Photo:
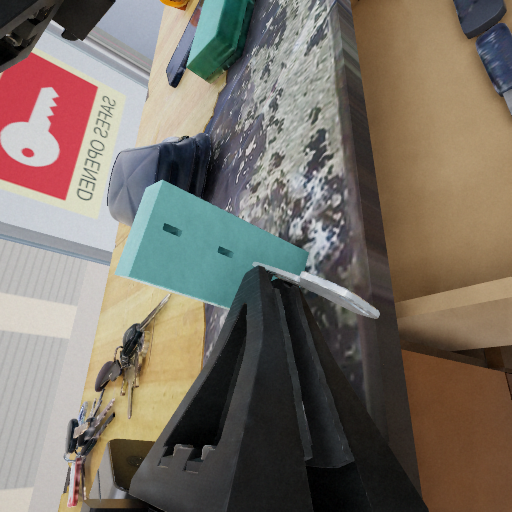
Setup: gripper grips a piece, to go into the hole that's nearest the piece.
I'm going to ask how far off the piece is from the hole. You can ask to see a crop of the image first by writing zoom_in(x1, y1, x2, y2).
zoom_in(180, 200, 310, 330)
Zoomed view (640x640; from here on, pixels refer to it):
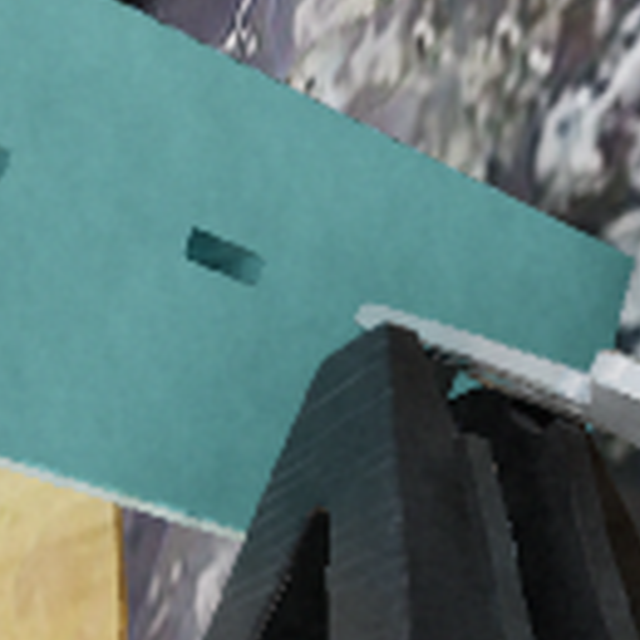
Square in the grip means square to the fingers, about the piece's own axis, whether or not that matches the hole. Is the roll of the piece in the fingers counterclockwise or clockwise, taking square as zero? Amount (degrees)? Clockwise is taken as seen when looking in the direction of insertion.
11° clockwise
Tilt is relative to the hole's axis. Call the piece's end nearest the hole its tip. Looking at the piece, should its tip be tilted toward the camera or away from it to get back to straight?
toward
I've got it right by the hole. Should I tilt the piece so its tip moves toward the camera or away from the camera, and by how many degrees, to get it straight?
Tip toward the camera, 6°
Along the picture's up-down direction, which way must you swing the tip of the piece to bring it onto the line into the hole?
Downward
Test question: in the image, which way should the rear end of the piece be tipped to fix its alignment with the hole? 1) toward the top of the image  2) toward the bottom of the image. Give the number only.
1
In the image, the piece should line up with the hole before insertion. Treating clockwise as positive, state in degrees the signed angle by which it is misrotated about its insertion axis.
+9°
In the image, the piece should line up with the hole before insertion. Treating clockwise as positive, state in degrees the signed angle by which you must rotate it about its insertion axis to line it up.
-9°
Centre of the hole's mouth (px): (225, 257)
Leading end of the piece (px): (366, 319)
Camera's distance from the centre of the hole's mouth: 16.7 cm
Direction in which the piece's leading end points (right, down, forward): [-0.48, -0.15, 0.86]
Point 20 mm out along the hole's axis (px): (341, 253)
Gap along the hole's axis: 24.4 mm
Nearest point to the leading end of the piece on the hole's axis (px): (371, 253)
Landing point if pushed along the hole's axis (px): (220, 316)
